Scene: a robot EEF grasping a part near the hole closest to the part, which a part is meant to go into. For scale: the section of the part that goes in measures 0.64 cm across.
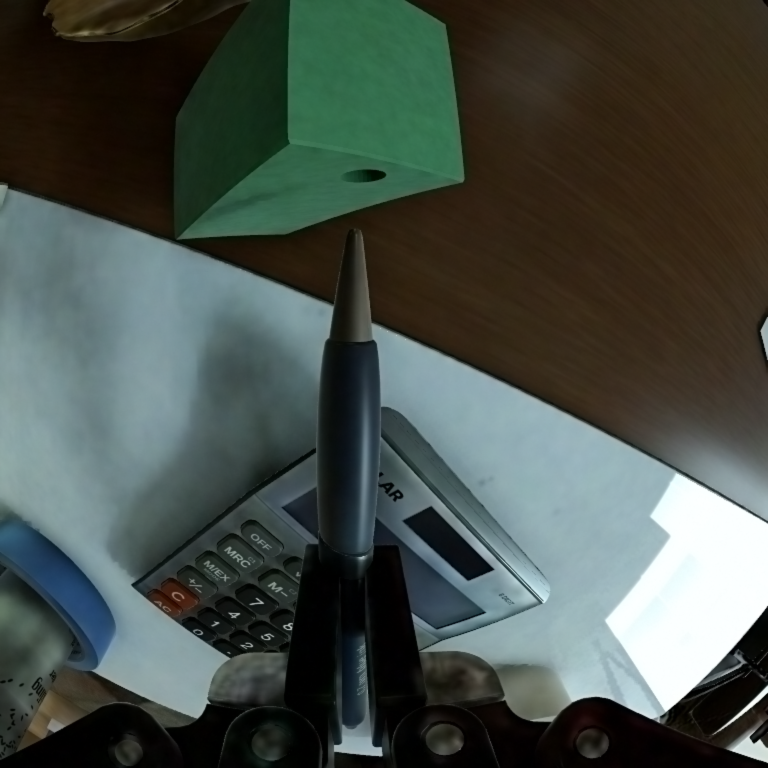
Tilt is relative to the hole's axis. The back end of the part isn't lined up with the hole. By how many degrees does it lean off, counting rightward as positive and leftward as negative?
-7°
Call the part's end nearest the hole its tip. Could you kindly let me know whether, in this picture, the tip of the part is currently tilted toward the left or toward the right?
The tip is tilted toward the right.
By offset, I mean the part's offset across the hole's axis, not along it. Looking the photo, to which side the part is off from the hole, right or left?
Left
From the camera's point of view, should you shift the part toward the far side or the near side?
The far side
